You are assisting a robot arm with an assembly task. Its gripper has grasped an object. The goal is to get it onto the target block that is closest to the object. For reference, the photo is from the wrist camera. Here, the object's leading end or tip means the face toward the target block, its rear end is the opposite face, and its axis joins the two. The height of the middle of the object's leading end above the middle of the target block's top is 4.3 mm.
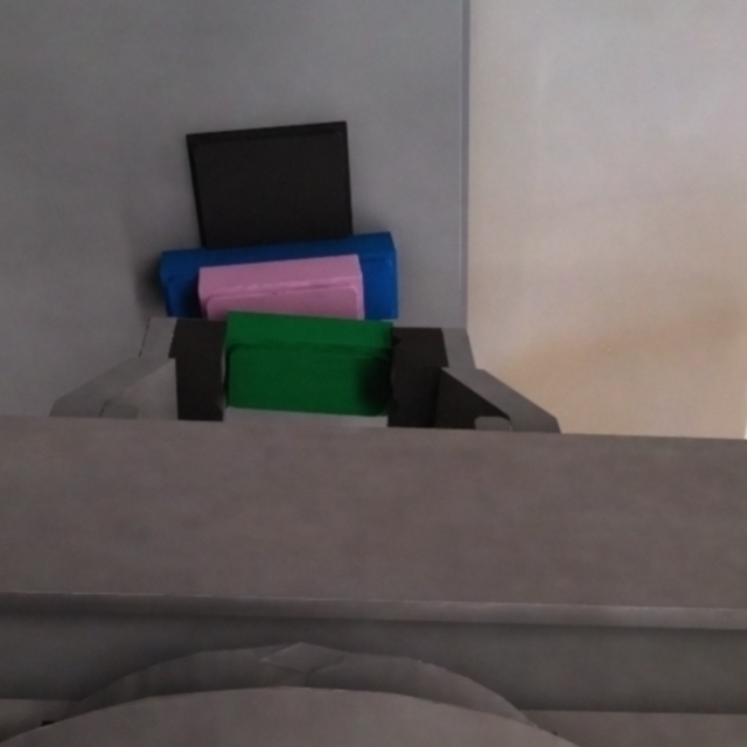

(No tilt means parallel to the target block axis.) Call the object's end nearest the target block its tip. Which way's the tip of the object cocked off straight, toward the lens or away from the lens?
Toward

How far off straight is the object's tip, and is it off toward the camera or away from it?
2°, toward the camera

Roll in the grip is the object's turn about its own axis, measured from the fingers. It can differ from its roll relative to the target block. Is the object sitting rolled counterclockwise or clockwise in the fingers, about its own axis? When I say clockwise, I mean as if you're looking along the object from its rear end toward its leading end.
clockwise

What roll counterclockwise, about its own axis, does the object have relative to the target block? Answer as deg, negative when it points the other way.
-8

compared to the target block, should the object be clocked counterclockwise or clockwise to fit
counterclockwise

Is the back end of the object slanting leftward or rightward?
It slants leftward.

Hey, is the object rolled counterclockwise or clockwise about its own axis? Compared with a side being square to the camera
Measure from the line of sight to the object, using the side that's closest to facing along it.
clockwise

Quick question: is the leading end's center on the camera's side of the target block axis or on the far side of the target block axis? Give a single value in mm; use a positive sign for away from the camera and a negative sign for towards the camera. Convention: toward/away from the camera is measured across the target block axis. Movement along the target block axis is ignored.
4.2

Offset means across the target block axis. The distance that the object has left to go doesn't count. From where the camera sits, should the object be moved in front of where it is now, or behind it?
in front

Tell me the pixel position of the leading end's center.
x=308, y=350

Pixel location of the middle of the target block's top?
x=284, y=323

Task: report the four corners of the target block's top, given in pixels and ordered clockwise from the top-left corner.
x=204, y=298, x=358, y=285, x=361, y=347, x=212, y=360

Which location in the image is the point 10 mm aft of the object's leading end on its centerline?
x=307, y=379

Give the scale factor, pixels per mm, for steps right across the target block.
5.1

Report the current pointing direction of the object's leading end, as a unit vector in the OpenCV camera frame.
[-0.01, -0.58, 0.82]

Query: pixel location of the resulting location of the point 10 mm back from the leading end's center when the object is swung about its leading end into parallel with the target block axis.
x=311, y=377

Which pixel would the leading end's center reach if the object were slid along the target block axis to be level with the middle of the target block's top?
x=307, y=339
